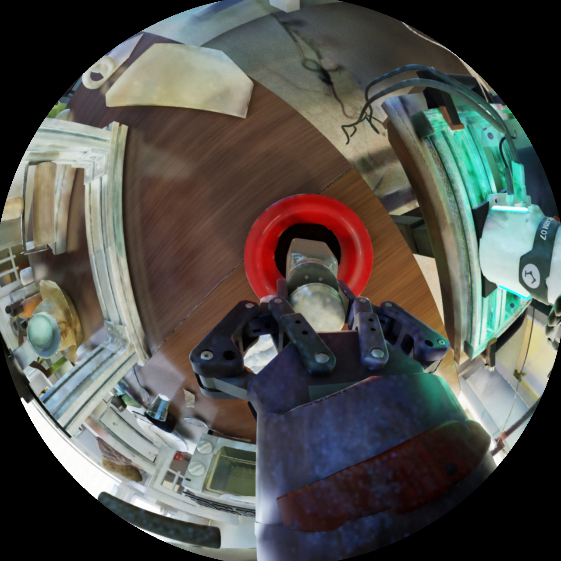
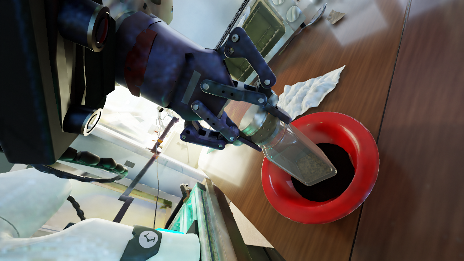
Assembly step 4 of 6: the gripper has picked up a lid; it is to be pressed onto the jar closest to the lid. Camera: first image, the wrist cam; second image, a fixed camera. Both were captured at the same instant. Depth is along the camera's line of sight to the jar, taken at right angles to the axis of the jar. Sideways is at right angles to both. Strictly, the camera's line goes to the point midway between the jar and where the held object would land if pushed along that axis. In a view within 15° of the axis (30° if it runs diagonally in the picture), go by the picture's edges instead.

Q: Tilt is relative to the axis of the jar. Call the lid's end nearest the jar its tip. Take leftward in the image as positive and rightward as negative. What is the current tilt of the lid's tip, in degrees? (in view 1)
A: 4°
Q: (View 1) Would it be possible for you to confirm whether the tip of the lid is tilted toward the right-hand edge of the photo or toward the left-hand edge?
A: It is tilted toward the left-hand edge.
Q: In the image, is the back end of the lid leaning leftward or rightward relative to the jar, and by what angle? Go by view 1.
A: Rightward, 4°
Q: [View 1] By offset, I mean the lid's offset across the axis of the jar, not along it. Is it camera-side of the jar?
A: No.
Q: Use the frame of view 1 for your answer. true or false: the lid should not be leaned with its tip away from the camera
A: false
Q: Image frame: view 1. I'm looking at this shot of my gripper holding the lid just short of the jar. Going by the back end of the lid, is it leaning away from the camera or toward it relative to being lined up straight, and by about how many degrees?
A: Away from the camera, 7°
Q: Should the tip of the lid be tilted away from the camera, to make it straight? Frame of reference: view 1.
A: Yes
